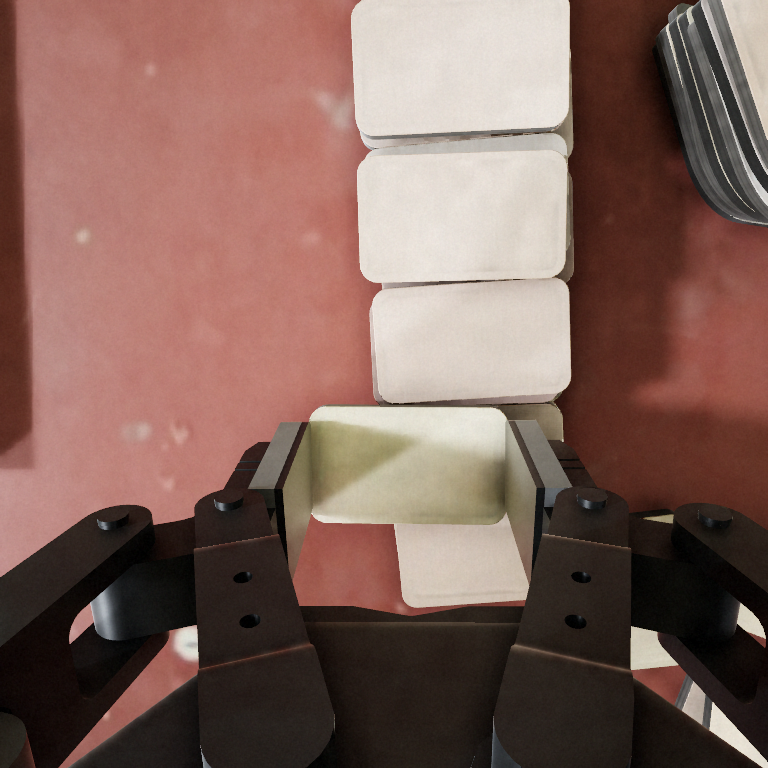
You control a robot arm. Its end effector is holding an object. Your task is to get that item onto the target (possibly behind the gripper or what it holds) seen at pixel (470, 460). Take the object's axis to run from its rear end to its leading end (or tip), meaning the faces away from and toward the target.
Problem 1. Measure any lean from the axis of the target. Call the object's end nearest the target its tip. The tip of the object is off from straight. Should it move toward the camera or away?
toward

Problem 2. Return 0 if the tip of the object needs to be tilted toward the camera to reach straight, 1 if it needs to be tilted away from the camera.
0

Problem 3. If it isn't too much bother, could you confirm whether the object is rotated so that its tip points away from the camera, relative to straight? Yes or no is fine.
Yes

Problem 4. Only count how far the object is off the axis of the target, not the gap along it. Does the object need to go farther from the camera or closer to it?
Farther from the camera, by 5.1 mm.

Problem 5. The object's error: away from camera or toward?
Toward the camera.

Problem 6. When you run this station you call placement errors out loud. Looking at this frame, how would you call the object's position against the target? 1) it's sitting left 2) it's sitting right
1

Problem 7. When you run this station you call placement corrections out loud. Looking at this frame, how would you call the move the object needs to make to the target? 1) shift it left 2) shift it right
2

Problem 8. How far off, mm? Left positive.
15.7 mm

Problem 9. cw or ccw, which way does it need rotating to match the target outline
ccw

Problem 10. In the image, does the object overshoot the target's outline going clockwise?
Yes.
